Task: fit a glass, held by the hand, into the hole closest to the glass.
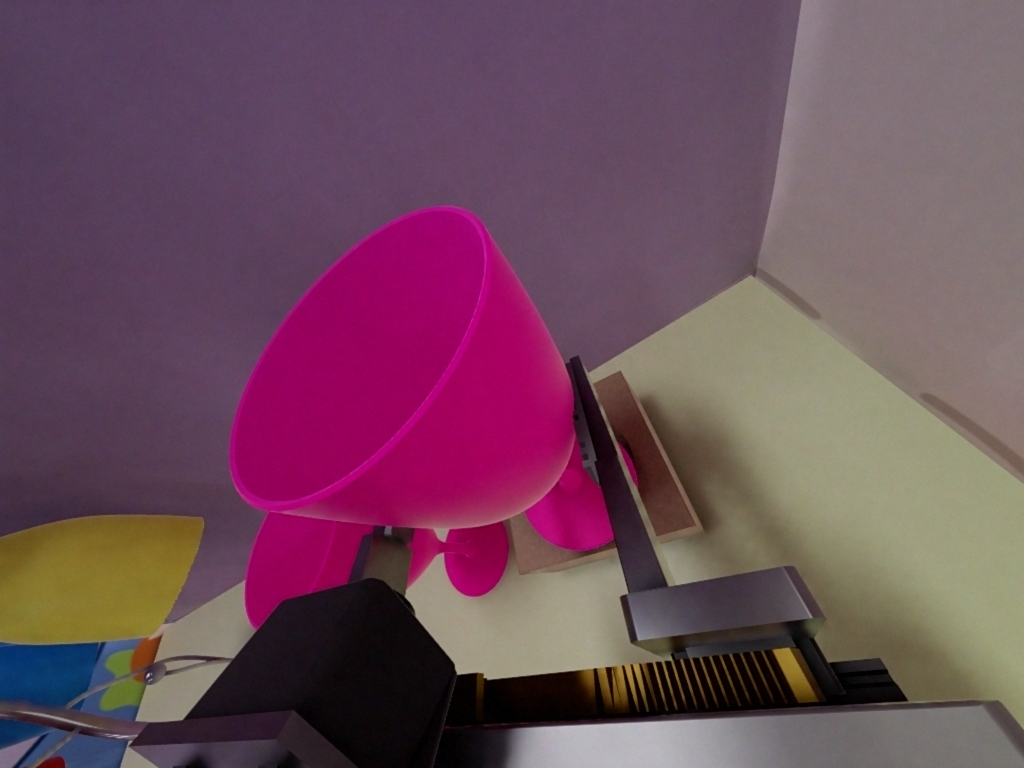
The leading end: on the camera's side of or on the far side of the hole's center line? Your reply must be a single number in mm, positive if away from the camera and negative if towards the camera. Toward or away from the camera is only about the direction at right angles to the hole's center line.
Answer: -9

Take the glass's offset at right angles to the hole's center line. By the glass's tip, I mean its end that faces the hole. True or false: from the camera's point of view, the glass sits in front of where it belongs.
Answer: True

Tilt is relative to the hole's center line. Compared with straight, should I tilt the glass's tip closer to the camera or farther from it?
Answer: Closer to the camera.

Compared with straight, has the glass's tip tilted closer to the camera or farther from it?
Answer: Farther from the camera.

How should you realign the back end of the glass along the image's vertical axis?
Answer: Tilt it down

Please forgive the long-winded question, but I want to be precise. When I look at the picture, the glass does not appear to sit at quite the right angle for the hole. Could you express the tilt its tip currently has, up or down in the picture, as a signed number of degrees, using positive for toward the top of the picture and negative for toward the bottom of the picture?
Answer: -4°
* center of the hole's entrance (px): (576, 467)
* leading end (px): (574, 483)
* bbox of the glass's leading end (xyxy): [521, 427, 637, 550]
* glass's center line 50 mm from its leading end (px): (543, 462)
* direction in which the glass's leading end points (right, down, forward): [0.47, 0.45, 0.76]
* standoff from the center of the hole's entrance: 12 mm
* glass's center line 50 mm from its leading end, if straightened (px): (537, 466)
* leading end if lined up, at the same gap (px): (569, 463)
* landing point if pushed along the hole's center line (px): (581, 486)
